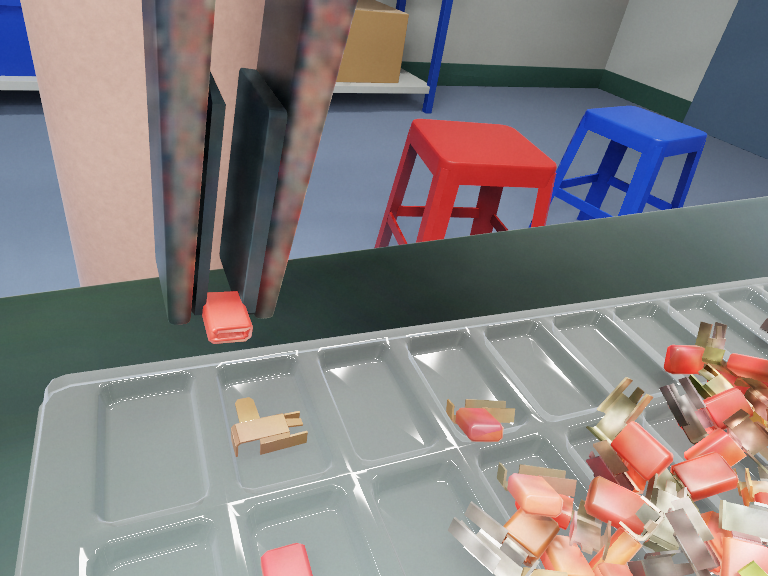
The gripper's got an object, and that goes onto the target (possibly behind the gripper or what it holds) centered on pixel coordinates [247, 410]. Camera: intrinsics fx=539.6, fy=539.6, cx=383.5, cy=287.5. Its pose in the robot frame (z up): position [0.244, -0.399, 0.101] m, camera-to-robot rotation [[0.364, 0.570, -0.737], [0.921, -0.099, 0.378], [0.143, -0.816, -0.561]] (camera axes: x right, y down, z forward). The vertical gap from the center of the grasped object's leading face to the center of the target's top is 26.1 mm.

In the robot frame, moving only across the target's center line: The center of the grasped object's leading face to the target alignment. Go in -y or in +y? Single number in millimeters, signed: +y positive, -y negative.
4.5

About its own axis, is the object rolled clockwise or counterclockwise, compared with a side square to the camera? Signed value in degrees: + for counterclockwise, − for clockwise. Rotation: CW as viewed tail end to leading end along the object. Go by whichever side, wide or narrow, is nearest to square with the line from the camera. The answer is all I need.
15

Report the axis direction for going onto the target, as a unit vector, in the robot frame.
[0.00, 0.00, -1.00]

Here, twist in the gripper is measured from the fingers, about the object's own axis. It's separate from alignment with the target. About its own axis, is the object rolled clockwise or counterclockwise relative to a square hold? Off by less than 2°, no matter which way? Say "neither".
neither

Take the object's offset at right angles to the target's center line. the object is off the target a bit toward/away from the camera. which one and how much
toward, 0.9 mm

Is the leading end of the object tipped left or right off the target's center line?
left

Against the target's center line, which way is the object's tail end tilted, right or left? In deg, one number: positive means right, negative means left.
6

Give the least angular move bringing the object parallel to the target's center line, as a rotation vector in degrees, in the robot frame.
[6, -2, 0]

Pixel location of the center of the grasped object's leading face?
(224, 324)

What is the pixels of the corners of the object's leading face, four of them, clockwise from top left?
(198, 308), (238, 306), (250, 341), (208, 345)

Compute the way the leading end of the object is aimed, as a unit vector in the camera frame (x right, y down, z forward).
[-0.25, 0.80, 0.54]

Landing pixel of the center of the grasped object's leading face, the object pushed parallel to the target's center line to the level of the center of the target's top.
(227, 414)

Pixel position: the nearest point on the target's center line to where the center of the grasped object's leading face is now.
(247, 321)
